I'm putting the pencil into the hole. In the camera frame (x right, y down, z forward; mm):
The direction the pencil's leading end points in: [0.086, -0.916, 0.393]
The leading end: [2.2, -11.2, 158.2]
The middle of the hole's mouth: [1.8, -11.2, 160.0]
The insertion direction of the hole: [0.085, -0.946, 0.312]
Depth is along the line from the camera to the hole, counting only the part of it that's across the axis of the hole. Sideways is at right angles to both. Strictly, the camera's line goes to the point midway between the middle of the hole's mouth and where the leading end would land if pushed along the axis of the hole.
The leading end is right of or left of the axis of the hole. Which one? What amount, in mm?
Right, 0.4 mm
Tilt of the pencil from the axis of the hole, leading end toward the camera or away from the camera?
Away
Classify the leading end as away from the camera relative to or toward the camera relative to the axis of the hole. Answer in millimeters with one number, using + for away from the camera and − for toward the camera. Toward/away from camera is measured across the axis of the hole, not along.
-1.7
